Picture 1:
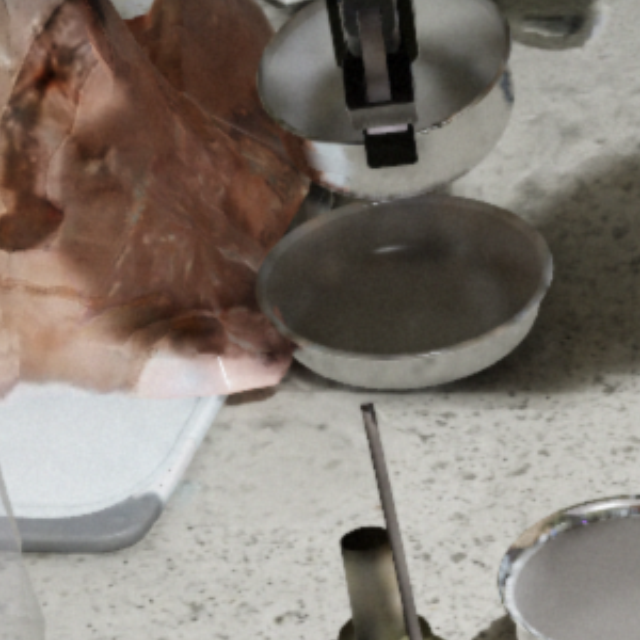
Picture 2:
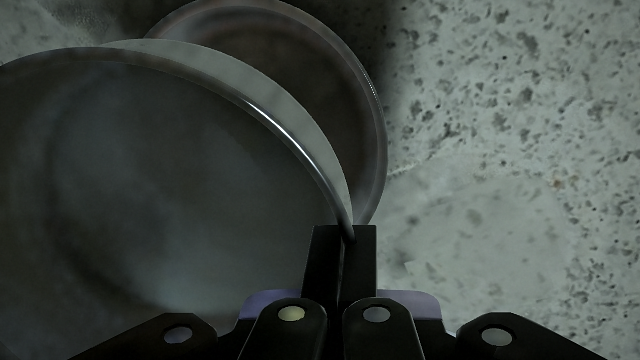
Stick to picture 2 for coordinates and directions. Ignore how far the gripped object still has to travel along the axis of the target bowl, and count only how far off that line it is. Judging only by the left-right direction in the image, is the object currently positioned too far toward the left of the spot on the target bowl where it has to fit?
No

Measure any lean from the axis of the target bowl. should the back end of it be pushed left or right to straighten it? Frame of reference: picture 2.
left

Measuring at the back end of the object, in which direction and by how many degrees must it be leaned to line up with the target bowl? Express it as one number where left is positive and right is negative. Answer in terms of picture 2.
+9°

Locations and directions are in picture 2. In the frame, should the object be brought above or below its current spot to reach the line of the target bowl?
Below

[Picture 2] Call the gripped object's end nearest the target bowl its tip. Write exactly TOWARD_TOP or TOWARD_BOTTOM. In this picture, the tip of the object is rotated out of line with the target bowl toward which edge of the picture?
TOWARD_TOP
